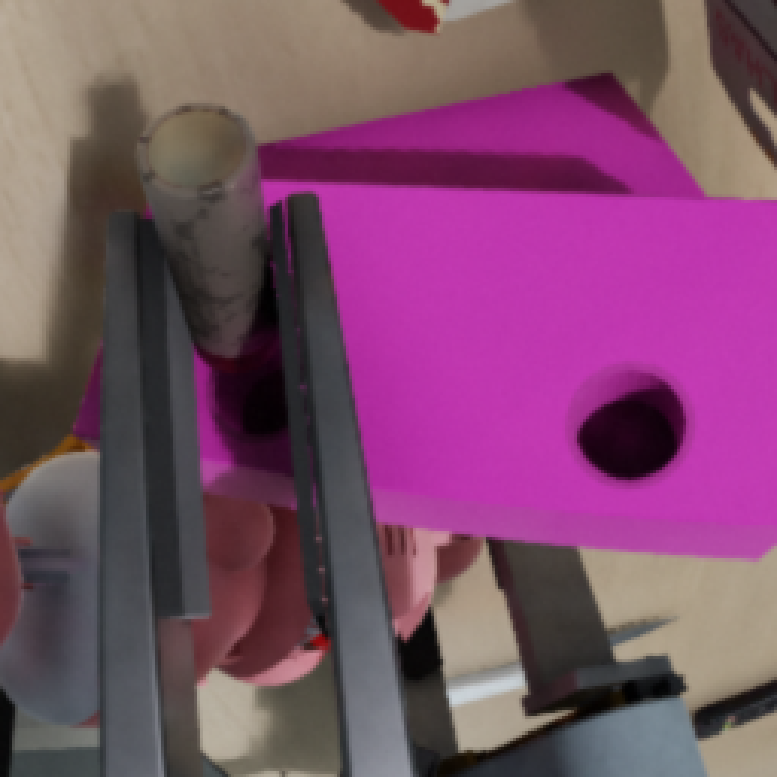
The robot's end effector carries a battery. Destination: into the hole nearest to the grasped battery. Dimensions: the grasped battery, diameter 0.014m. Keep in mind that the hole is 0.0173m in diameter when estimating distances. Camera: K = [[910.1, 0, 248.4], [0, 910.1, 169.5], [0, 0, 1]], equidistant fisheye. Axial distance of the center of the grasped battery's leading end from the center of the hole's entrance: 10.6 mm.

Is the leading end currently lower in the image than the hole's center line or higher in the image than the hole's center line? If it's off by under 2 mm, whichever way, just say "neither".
higher

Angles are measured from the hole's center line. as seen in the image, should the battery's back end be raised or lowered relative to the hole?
it should be lowered.

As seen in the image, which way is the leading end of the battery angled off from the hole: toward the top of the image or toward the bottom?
bottom

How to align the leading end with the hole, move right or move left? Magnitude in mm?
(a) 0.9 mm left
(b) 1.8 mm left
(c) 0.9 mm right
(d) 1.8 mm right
c

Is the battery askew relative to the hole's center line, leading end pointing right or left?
left

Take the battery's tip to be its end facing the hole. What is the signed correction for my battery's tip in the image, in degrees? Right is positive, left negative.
14°
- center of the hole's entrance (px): [263, 386]
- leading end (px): [237, 338]
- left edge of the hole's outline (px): [214, 392]
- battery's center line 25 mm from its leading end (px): [219, 259]
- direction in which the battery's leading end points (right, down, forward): [0.09, 0.59, 0.80]
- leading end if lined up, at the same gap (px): [242, 363]
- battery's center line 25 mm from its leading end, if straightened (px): [178, 267]
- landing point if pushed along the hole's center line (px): [258, 362]
